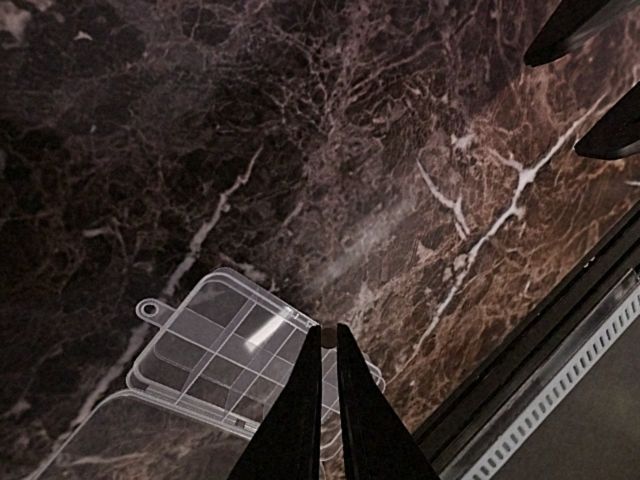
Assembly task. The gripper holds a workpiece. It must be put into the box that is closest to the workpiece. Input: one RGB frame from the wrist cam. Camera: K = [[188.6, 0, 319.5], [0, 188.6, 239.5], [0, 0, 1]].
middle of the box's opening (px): (297, 360)
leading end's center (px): (328, 333)
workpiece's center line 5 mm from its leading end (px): (328, 339)
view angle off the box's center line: 42 degrees
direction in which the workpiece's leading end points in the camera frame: [0.03, -0.14, 0.99]
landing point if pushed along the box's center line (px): (326, 329)
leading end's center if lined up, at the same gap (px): (297, 365)

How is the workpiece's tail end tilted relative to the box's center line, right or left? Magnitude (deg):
15 degrees left

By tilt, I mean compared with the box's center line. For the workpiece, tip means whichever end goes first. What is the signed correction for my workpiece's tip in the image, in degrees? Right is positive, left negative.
-15°

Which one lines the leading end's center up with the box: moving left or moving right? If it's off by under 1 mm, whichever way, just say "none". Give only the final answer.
left

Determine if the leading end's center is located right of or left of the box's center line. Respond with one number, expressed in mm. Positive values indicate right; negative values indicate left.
19.8

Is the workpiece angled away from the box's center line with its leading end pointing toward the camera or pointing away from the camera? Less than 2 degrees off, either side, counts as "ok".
away

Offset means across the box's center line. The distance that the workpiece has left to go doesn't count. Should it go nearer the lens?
No

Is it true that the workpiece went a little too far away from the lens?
No
